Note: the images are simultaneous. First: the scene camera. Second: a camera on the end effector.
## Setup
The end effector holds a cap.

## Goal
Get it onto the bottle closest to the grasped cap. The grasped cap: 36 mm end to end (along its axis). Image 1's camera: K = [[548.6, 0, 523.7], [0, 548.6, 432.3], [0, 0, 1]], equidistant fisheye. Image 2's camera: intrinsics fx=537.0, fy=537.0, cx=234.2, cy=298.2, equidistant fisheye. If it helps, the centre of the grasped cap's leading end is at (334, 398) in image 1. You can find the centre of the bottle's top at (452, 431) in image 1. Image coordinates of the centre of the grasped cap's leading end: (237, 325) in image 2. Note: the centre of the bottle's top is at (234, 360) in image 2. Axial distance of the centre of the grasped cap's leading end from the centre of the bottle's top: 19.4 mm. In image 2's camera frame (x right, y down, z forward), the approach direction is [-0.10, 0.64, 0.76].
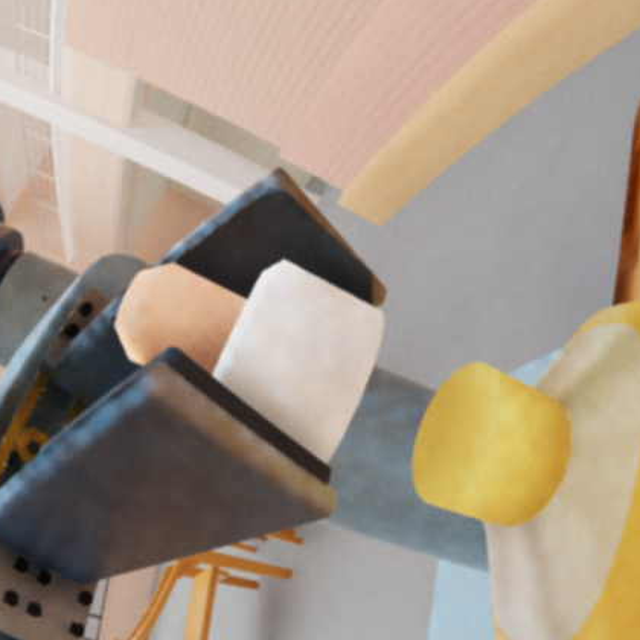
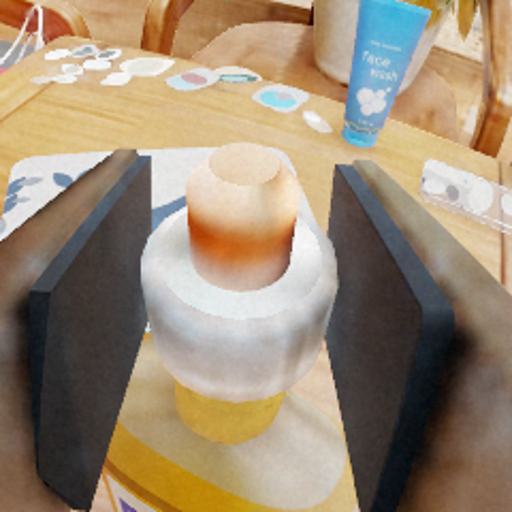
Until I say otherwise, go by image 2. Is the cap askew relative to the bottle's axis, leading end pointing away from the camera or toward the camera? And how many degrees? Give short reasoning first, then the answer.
If it were straight, the cap would be seen about 38° from end-on
It's seen about 35° from end-on
Its rear end leans 38 - 35 = 3° toward the camera, so its leading end points away from the camera
Answer: 3° away

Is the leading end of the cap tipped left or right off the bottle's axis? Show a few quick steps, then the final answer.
Leading end at (237, 325)
30 mm back along its center line: (242, 198)
If it were straight, that would be at (260, 194)
The difference has a component of 16.5 px left
At about 7.26 px/mm, that's 16.5 / 7.26 = 2.3 mm
Its rear end leans asin(2.3 / 30) = 4° that way, so its leading end points right
Answer: Right

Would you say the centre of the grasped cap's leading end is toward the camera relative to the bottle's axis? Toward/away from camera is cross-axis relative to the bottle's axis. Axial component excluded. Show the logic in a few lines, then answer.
Image 2: leading end at (237, 325), bottle at (234, 360)
Image 1: leading end at (334, 398), bottle at (452, 431)
Let g be the gap along the axis, d the offset away from image 2's camera, and s the offset to the right in image 2
s ≈ -0.6 mm
In image 2 it looks 6.4 mm out along the axis: 0.56 g + 0.83 d = 6.4
In image 1 it looks 19.3 mm out along the axis: 0.87 g - 0.41 d - 0.25 s = 19.3
Solving: g = 19.5 mm, d = -5.4 mm
Answer: Yes

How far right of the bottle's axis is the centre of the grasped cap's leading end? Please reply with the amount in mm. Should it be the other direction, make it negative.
-0.6
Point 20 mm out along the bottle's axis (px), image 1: (344, 386)
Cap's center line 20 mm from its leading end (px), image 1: (220, 344)
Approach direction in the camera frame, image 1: [0.74, 0.33, 0.59]
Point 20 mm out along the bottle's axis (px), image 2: (245, 301)
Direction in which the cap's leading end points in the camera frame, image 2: [-0.02, 0.62, 0.79]
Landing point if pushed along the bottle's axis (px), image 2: (227, 381)
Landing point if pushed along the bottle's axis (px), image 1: (434, 438)
